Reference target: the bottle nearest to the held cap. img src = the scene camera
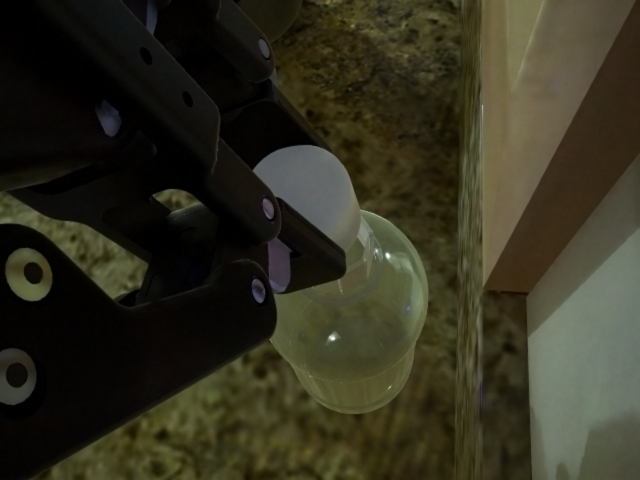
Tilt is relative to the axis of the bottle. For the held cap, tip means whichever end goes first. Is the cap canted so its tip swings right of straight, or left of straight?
Right
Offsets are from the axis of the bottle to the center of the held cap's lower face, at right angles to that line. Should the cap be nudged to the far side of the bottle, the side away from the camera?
No
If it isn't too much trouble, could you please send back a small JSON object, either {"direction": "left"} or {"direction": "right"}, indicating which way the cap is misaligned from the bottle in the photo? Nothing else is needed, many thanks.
{"direction": "left"}
